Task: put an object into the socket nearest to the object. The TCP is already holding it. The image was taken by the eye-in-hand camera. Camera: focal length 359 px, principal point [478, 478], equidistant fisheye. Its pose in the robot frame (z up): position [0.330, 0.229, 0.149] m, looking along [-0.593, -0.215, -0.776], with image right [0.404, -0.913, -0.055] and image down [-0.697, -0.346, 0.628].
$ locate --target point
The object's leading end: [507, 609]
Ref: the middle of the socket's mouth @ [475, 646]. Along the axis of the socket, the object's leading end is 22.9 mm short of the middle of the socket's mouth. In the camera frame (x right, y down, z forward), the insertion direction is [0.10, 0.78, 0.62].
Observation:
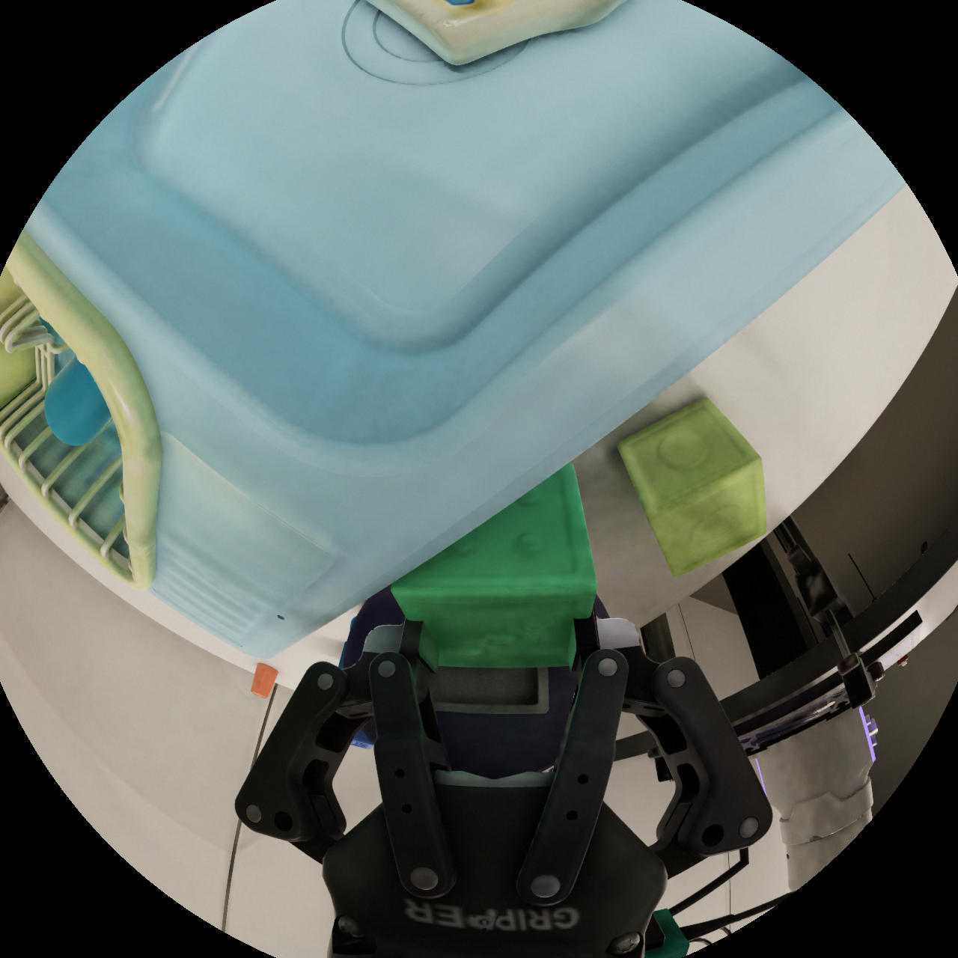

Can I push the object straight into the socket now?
Not yet. Move the object 16.2 mm left and 4.1 mm to the near side. Then guide it straight in.
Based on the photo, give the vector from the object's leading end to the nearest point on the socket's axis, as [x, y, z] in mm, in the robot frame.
[-7.5, 13.2, 6.9]
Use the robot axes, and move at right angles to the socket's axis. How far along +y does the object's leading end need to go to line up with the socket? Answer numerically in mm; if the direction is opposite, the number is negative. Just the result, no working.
13.2
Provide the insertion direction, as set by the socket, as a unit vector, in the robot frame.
[-0.87, -0.49, 0.00]
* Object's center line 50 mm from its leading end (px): [498, 526]
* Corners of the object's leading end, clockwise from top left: [450, 559], [567, 556], [578, 666], [434, 666]
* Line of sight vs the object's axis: 31 deg
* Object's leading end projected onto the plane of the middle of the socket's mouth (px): [509, 633]
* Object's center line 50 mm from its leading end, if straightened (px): [500, 527]
